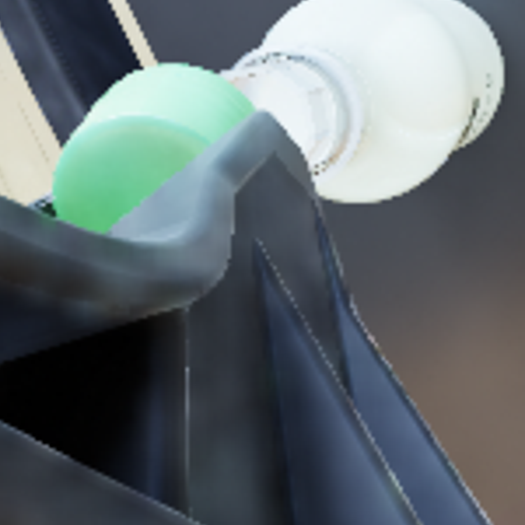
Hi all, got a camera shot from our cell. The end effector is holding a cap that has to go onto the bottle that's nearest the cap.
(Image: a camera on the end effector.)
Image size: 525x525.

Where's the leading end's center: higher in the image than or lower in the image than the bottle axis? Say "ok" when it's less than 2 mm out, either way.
ok

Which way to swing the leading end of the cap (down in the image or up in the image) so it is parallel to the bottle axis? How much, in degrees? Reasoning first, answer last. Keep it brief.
Leading end at [181, 152]
10 mm back along its center line: [161, 183]
If it were straight, that would be at [150, 161]
The difference has a component of 24.1 px down in the image
At about 7.78 px/mm, that's 24.1 / 7.78 = 3.1 mm
Its tail end leans asin(3.1 / 10) = 18° that way, so its leading end points up in the image
Answer: down, 18 deg

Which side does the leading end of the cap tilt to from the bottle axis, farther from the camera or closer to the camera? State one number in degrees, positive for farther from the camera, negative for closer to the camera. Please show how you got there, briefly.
Leading end at [181, 152]
10 mm back along its center line: [161, 183]
If it were straight, that would be at [150, 161]
The difference has a component of 2.2 px closer to the camera
At about 7.08 px/mm, that's 2.2 / 7.08 = 0.3 mm
Its tail end leans asin(0.3 / 10) = 2° that way, so its leading end points farther from the camera
Answer: +2

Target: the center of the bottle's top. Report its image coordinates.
[256, 126]

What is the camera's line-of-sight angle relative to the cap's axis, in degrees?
29 deg

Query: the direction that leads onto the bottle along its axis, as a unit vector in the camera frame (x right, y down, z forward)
[0.26, -0.12, 0.96]

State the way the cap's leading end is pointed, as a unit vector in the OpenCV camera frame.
[0.13, -0.40, 0.91]

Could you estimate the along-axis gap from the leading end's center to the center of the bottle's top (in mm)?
25.2 mm

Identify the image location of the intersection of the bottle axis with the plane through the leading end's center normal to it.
[195, 145]

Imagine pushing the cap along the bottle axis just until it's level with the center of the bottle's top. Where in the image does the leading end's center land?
[244, 132]
